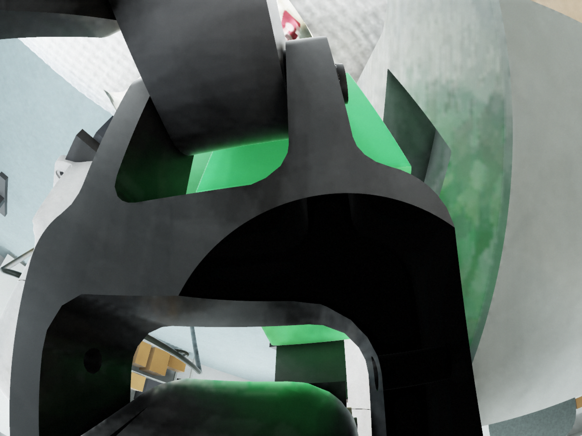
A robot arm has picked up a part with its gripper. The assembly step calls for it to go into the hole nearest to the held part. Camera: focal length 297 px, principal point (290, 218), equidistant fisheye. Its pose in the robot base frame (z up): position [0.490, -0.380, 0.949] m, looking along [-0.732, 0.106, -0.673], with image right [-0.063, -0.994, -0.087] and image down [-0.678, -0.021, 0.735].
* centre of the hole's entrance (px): (394, 192)
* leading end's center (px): (371, 199)
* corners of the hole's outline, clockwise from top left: (387, 68), (451, 151), (388, 328), (371, 207)
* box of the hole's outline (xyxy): [371, 68, 451, 328]
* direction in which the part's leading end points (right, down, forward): [0.99, -0.12, -0.10]
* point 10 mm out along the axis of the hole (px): (364, 191)
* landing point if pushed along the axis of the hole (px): (398, 200)

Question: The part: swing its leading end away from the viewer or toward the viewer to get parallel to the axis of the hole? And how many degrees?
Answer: toward, 1°

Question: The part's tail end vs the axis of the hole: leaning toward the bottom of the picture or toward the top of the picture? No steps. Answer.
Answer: down

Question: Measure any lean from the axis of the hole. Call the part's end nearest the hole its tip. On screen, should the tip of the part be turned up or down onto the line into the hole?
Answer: down

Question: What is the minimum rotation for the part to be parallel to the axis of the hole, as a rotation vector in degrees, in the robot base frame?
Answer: [-6, 0, -6]

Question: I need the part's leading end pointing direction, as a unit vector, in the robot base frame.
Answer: [0.10, -0.99, -0.11]

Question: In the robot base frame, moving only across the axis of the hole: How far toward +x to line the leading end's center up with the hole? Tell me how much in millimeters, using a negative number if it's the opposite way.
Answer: -2

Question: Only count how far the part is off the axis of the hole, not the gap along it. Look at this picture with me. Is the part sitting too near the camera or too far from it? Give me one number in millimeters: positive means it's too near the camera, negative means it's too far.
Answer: +5 mm

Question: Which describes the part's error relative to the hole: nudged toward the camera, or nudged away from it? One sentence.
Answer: It's nudged toward the camera.

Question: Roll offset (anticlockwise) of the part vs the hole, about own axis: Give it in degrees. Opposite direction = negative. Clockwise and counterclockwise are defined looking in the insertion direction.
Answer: -1
